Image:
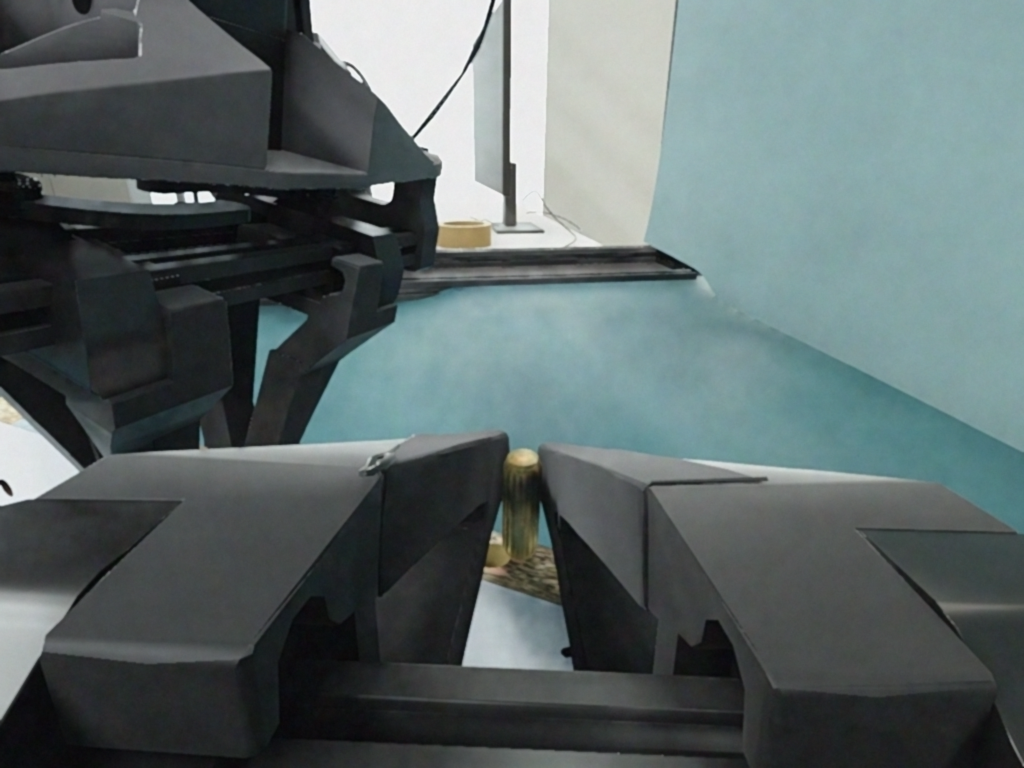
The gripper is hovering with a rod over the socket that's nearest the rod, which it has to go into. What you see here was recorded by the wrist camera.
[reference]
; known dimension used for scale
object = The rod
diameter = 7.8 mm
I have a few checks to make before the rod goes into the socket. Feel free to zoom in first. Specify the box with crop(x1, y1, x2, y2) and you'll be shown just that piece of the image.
crop(410, 420, 620, 630)
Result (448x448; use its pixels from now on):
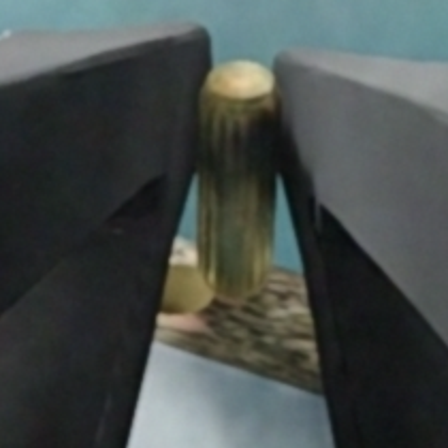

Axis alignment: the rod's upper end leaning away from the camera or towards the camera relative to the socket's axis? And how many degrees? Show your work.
Lower end at (233, 279)
20 mm back along its center line: (239, 119)
If it were straight, that would be at (236, 109)
The difference has a component of 10.0 px towards the camera
At about 5.56 px/mm, that's 10.0 / 5.56 = 1.8 mm
Its upper end leans asin(1.8 / 20) = 5° that way, so its lower end points away from the camera
So: towards, 5°

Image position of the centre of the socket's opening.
(174, 289)

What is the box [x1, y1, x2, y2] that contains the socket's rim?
[134, 264, 214, 316]

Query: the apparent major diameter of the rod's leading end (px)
71 px

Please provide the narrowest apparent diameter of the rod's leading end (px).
51 px

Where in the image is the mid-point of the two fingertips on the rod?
(241, 73)

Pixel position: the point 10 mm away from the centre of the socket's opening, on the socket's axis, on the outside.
(174, 207)

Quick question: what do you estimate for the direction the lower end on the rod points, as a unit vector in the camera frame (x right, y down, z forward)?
[-0.02, 0.89, 0.46]

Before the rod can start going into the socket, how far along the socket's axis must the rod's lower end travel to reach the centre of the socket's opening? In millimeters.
1.5 mm

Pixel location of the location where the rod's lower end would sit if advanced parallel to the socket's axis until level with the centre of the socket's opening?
(233, 291)
